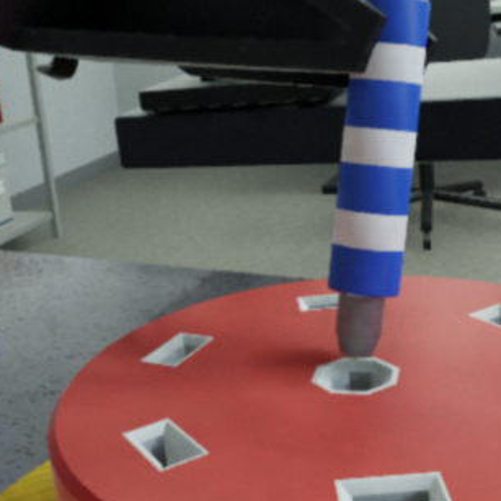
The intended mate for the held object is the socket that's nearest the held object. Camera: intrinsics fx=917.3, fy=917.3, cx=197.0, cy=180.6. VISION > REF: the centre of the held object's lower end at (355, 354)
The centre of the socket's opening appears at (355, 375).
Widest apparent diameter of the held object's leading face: 38 px
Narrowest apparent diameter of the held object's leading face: 9 px
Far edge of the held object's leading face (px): (354, 349)
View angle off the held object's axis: 76.8°
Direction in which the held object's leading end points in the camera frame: [-0.09, 0.99, 0.06]
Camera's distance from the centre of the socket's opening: 16.0 cm
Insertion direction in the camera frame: [0.11, 0.97, 0.21]
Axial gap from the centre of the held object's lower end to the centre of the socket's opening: 1.7 mm
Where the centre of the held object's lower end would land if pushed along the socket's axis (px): (356, 362)

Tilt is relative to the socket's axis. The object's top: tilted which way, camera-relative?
Away from the camera.

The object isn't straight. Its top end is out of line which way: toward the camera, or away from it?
away

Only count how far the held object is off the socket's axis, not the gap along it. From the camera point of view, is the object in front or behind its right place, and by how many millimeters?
Behind, 4.9 mm

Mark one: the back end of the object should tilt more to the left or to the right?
left
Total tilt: 14.5°
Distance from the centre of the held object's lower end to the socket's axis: 4.9 mm
